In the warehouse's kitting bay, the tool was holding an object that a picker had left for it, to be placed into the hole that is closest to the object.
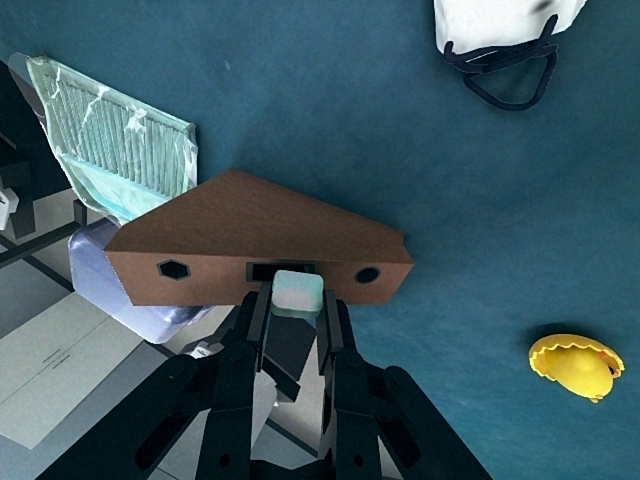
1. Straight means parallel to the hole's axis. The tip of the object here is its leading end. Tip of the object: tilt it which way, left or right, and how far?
8° to the left
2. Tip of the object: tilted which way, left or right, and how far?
8° to the right
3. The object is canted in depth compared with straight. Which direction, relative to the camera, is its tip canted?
Toward the camera
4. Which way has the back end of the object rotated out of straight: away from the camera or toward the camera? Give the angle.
Away from the camera, 5°
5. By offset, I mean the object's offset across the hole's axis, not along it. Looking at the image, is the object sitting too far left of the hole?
No
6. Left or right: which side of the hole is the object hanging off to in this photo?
right
